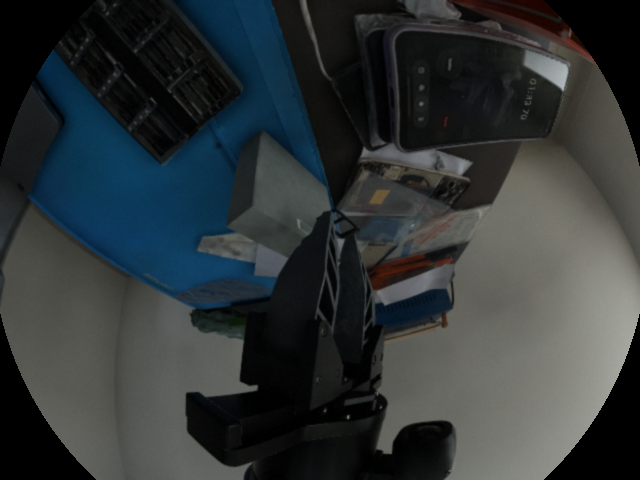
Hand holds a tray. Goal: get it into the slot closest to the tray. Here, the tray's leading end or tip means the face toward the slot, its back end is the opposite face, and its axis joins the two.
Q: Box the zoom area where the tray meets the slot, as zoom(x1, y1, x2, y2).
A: zoom(270, 180, 380, 290)
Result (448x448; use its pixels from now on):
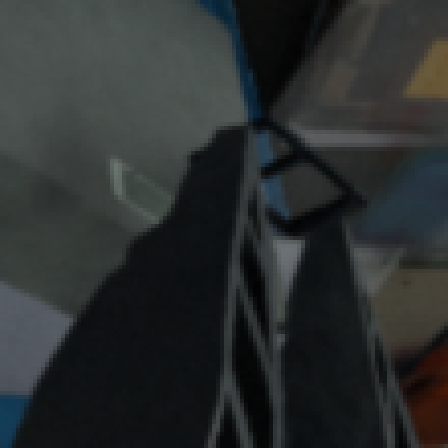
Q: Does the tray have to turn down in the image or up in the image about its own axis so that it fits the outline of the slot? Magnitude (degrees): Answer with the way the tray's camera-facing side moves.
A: 4° up
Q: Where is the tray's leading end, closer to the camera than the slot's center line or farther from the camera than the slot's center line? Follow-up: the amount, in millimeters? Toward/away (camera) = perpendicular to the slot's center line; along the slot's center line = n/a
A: 7.5 mm closer
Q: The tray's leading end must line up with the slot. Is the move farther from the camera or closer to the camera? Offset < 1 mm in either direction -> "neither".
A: Farther
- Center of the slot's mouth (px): (193, 228)
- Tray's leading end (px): (241, 202)
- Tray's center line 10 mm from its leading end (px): (299, 174)
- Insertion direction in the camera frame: [-0.80, 0.41, 0.43]
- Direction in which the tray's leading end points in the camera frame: [-0.81, 0.38, 0.44]
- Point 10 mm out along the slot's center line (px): (243, 202)
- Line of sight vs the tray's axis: 67°
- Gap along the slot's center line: 12.8 mm
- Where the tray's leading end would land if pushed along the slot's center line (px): (173, 237)
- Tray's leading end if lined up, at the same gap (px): (258, 194)
